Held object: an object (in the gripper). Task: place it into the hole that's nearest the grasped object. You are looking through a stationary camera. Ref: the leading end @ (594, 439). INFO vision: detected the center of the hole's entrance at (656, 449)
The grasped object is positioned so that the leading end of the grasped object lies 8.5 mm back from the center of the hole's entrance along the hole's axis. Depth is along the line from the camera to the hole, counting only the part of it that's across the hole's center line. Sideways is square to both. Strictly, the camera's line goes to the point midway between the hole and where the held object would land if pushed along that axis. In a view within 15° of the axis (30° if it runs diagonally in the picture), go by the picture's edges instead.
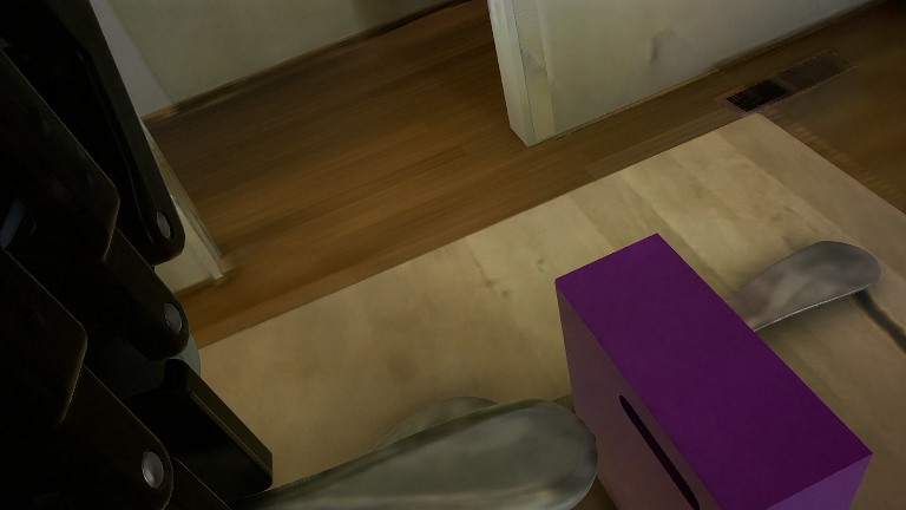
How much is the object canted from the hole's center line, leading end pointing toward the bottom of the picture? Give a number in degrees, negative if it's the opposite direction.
11.4
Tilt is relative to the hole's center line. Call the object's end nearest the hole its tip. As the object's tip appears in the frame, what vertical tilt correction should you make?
Tip tilted up
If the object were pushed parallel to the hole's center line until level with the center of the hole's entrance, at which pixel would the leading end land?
(631, 421)
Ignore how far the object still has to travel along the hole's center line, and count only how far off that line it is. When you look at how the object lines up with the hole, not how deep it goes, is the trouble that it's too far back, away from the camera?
Yes
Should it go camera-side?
Yes.
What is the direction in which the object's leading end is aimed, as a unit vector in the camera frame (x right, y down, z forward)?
[0.97, -0.21, 0.10]
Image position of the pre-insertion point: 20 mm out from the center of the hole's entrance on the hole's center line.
(564, 496)
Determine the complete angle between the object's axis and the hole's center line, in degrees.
11.7°
